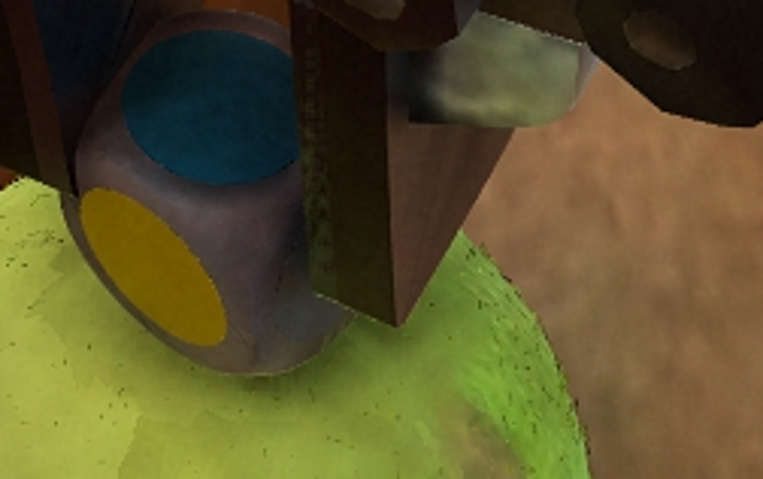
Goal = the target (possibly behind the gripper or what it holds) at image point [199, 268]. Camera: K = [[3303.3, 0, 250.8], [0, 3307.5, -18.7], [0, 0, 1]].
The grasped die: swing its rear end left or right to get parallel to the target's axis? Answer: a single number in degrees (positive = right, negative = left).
0.5
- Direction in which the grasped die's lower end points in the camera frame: [0.03, 0.68, 0.73]
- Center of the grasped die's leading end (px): [244, 271]
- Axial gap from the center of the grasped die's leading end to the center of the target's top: 0.11 cm
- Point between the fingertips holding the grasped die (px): [254, 150]

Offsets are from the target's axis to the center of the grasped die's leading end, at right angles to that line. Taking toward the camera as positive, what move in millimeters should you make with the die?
-1.3 mm

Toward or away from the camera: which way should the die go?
Away from the camera
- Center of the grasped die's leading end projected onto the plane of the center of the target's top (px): [244, 280]

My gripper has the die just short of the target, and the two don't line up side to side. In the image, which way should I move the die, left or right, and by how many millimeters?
Left, 3.5 mm

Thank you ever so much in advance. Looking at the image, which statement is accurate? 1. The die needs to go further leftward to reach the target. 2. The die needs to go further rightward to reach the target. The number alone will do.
1

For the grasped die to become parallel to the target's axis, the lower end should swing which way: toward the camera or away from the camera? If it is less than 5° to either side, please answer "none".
none
